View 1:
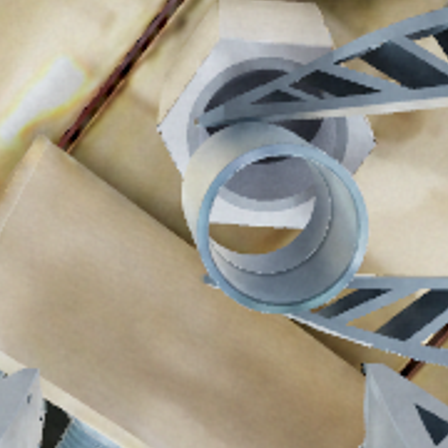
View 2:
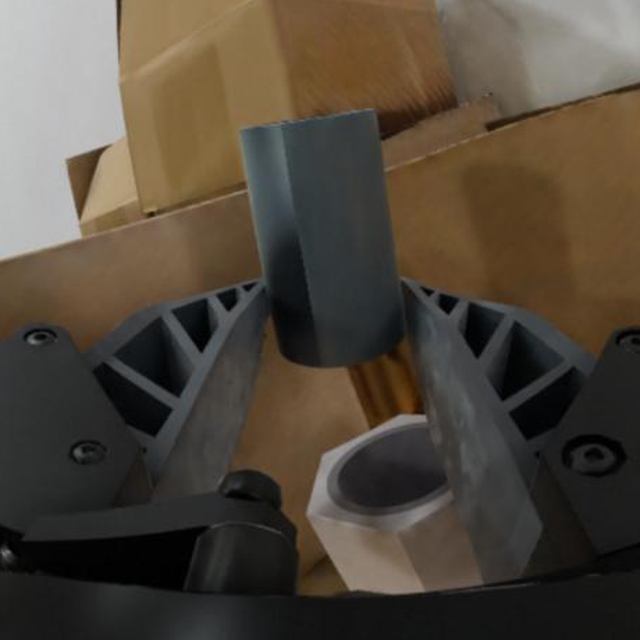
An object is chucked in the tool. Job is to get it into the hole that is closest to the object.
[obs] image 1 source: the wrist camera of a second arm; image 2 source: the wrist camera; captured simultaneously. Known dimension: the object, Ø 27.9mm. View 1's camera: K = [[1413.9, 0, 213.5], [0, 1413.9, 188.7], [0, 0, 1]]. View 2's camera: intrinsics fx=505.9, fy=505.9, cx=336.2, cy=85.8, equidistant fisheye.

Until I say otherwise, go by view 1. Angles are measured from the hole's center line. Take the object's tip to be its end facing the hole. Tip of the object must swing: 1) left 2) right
2
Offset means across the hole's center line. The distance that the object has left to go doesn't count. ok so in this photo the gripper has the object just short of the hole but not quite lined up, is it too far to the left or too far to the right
too far to the left
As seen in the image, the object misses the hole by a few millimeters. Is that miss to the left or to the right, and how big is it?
To the left, 4.1 mm
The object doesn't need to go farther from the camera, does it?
No, it doesn't.
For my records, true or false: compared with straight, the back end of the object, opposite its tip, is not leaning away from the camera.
True
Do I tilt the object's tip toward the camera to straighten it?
Yes.
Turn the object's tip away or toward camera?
toward
